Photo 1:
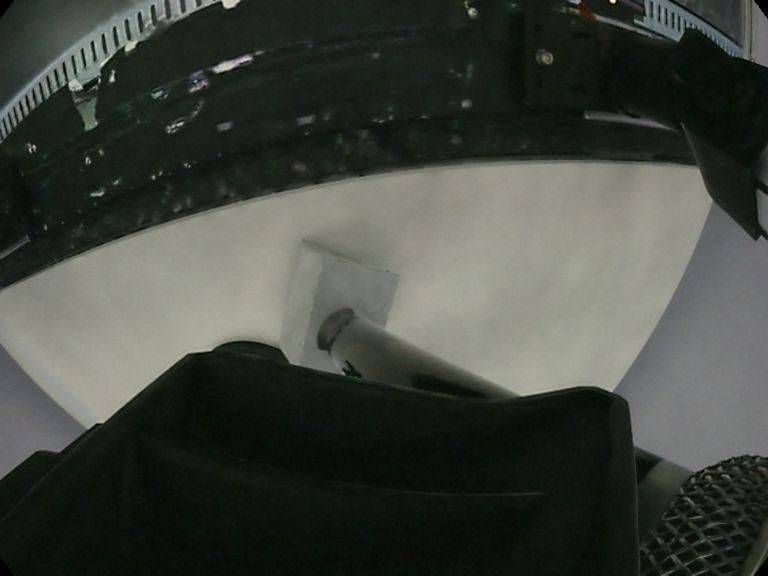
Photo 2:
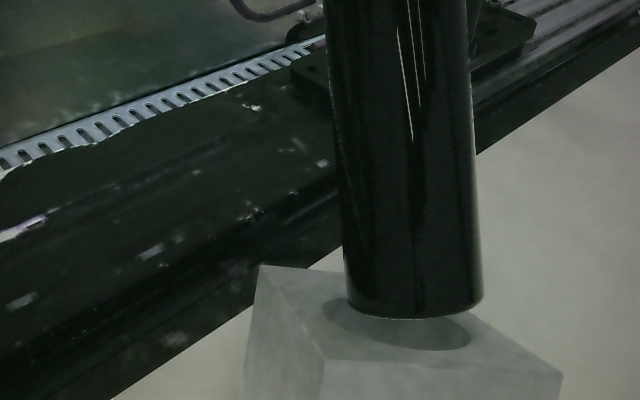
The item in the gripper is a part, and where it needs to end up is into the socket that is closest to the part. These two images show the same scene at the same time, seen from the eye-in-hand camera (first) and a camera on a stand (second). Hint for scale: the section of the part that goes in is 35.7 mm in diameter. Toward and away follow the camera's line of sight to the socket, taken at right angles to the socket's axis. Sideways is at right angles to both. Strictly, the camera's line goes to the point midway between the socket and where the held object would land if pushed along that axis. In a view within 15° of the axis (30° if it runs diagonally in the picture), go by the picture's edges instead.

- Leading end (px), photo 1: (352, 342)
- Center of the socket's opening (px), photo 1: (344, 336)
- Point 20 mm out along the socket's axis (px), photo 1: (358, 347)
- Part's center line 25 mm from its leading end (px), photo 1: (364, 351)
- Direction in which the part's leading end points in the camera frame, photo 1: [-0.35, -0.07, 0.93]
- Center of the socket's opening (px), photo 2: (395, 320)
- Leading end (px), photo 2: (415, 302)
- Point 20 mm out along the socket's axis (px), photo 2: (409, 247)
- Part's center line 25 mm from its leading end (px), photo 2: (407, 207)
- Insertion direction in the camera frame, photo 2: [-0.17, 0.98, 0.11]
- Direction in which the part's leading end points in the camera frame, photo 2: [0.08, 0.99, 0.07]
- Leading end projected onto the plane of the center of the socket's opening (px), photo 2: (410, 324)
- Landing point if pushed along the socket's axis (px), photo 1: (348, 339)
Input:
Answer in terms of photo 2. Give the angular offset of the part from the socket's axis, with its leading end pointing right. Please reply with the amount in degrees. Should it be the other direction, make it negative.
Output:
+15
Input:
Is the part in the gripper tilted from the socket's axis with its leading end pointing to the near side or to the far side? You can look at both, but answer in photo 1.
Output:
Far side
